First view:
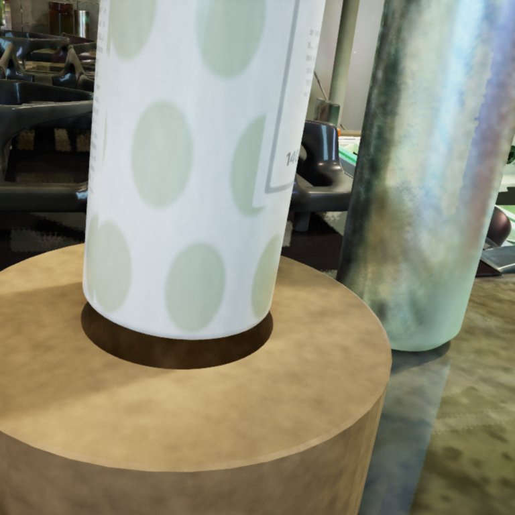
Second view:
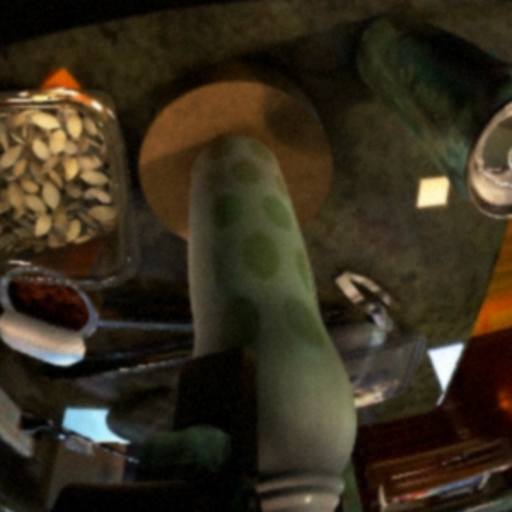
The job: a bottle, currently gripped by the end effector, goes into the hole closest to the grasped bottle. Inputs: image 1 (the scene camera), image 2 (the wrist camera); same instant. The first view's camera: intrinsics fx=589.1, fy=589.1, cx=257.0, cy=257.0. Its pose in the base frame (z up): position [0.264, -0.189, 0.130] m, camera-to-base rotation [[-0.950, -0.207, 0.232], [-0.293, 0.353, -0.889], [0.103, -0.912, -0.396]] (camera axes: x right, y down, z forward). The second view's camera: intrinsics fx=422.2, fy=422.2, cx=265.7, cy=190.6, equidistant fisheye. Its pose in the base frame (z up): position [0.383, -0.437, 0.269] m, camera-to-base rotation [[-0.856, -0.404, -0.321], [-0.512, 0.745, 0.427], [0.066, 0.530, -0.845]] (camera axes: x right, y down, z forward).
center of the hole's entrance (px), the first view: x=179, y=314
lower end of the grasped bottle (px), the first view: x=178, y=296
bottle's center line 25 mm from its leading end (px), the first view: x=188, y=213
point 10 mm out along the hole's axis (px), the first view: x=181, y=283
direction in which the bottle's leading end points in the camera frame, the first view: [-0.16, 0.92, 0.36]
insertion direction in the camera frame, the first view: [-0.10, 0.91, 0.40]
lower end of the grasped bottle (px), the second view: x=235, y=175
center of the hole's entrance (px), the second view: x=235, y=176
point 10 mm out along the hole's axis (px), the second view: x=235, y=184
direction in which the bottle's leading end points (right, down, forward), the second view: [-0.13, -0.51, 0.85]
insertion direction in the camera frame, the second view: [-0.07, -0.53, 0.85]
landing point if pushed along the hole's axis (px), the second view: x=235, y=171
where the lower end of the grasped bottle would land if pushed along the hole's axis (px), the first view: x=177, y=309

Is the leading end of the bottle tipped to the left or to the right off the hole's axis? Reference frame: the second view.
left

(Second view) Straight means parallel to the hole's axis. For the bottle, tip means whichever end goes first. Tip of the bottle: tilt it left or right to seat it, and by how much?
Right by 3°

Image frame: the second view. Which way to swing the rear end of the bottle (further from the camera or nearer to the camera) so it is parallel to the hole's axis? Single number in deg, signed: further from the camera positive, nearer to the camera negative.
1

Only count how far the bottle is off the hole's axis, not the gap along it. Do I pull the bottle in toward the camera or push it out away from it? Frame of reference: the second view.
Push it out away from the camera, 3.2 mm.

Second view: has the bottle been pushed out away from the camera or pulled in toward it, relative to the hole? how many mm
pulled in toward the camera, 3.2 mm

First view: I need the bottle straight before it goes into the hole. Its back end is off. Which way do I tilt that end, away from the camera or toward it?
Toward the camera.

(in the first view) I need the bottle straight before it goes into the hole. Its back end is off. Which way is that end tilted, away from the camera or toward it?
Away from the camera.
